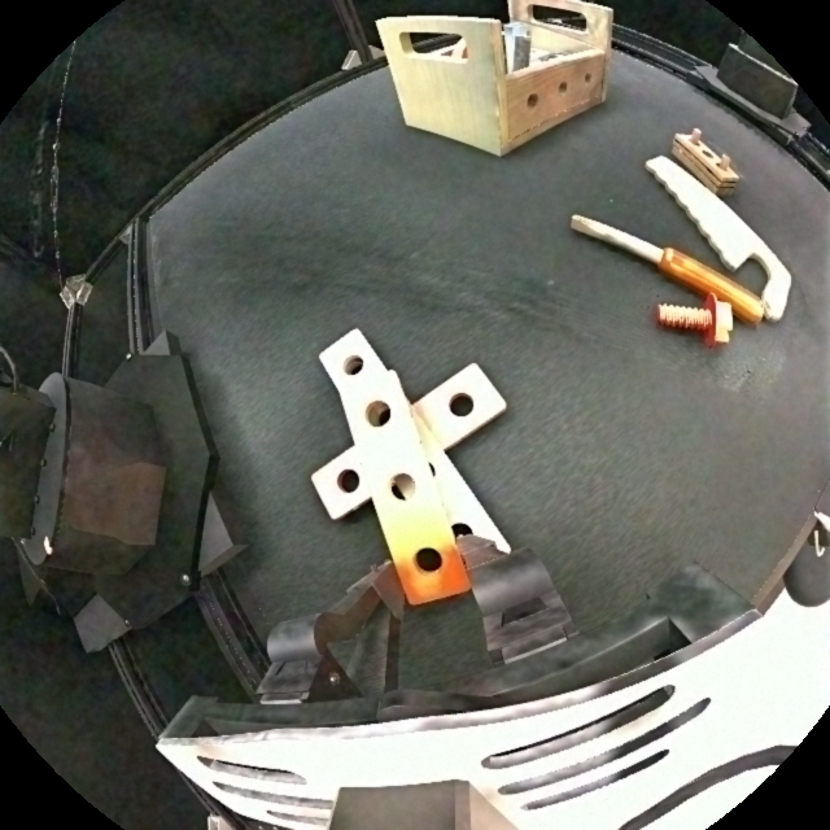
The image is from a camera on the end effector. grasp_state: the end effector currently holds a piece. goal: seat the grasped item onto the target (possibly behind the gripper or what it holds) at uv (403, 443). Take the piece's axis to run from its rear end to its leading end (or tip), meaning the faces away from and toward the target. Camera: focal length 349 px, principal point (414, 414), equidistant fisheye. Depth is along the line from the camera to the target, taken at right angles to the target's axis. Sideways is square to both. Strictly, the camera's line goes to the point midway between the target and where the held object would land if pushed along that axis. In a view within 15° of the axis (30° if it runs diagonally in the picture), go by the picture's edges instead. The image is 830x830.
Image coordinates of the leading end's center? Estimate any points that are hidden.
(403, 487)
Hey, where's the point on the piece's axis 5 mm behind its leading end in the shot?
(401, 487)
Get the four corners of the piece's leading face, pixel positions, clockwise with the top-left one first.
(342, 393), (396, 371), (472, 585), (412, 603)
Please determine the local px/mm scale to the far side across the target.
1.9
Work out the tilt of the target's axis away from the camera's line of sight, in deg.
17
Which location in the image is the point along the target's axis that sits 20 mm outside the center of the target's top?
(392, 435)
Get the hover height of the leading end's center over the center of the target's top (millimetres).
7.8
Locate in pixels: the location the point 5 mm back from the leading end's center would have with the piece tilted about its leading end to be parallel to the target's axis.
(401, 486)
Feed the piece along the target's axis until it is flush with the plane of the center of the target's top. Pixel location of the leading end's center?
(407, 488)
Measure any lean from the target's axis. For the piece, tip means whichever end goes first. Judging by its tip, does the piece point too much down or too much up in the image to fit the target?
up
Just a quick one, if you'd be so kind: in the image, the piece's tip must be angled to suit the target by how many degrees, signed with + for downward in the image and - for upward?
+3°
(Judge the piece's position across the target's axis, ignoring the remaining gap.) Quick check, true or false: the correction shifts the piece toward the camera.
False
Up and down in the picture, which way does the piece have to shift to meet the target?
Up
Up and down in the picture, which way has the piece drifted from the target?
Down
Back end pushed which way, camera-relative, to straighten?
Away from the camera.
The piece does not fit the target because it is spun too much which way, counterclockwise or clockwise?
clockwise
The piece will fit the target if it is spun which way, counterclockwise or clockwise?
counterclockwise
